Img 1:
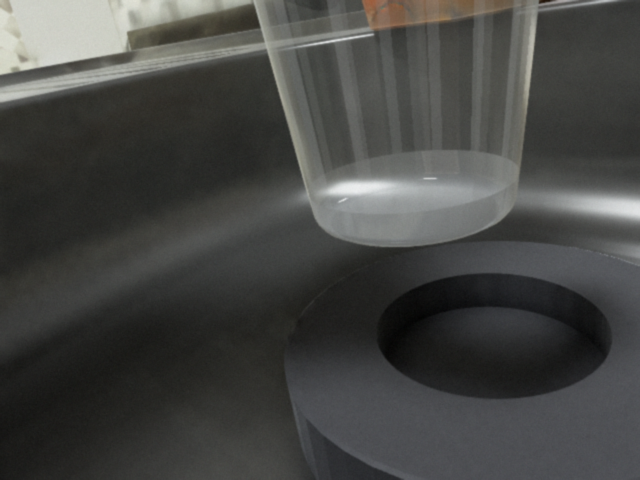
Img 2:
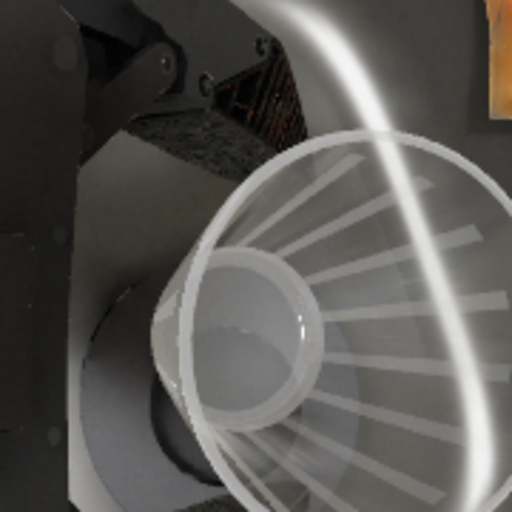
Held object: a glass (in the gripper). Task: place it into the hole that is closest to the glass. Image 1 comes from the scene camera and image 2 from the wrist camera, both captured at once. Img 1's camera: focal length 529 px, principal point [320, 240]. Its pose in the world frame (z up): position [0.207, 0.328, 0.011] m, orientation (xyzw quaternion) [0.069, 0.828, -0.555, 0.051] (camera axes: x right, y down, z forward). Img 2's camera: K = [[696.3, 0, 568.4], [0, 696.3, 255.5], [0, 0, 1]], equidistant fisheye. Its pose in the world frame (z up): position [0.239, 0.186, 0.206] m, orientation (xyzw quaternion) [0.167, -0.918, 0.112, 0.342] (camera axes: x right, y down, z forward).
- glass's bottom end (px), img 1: [412, 211]
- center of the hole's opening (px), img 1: [486, 324]
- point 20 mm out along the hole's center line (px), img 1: [483, 264]
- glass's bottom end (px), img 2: [232, 338]
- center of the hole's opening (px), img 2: [227, 407]
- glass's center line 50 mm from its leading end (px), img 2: [274, 340]
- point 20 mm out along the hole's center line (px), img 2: [239, 413]
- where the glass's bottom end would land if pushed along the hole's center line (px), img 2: [215, 337]
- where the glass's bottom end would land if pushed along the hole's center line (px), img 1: [420, 292]
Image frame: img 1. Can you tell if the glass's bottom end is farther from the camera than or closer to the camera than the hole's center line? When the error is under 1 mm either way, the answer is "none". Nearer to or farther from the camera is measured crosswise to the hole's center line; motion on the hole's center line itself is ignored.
farther
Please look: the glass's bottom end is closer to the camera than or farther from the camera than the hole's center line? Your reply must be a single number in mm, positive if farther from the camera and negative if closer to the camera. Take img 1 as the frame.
21.3
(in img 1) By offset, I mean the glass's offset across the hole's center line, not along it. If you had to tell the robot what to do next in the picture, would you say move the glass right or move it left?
I'd say move it right.
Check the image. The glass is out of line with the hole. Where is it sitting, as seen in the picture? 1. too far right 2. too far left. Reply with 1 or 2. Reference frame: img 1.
2
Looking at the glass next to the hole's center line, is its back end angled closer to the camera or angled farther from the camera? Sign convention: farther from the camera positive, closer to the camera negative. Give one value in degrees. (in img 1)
1
